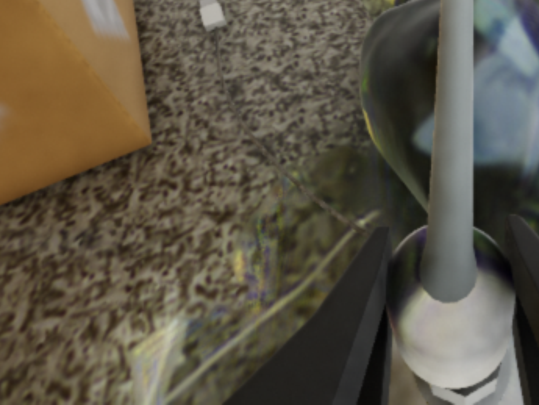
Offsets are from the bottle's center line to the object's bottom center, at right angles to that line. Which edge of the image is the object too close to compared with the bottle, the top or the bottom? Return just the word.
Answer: top

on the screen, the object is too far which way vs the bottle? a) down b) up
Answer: b

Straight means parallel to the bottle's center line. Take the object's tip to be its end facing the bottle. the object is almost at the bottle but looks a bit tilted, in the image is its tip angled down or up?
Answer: its tip is angled down.

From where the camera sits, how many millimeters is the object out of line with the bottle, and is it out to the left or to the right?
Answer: 2 mm, to the left

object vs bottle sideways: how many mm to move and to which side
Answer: 2 mm, right

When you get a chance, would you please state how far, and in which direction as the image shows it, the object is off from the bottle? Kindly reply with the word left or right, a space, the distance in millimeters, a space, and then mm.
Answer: left 2 mm
